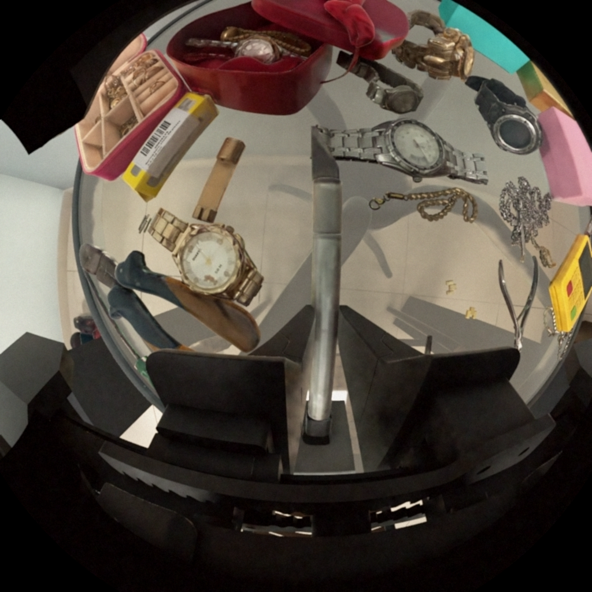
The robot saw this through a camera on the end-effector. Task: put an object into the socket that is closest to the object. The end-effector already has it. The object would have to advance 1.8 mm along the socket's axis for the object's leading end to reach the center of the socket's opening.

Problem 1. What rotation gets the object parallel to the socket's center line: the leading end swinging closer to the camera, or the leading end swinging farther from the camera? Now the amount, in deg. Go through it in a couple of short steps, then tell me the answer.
Leading end at [317, 429]
50 mm back along its center line: [322, 359]
If it were straight, that would be at [327, 371]
The difference has a component of 12.3 px farther from the camera
At about 1.38 px/mm, that's 12.3 / 1.38 = 8.9 mm
Its tail end leans asin(8.9 / 50) = 10° that way, so its leading end points closer to the camera
So: 10° farther

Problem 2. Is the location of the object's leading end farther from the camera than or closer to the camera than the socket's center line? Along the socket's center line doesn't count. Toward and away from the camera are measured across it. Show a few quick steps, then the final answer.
Leading end at [317, 429], socket at [317, 433]
Gap along the axis ≈ 1.8 mm
Pushed straight in, it lands at [317, 431]
Its miss has a component of 2.7 px farther from the camera
Scale that way ≈ 1.34 px/mm
Offset = 2.7 / 1.34 = 2.0 mm
So: farther
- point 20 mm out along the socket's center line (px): [320, 415]
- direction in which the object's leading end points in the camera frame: [0.00, 0.97, 0.25]
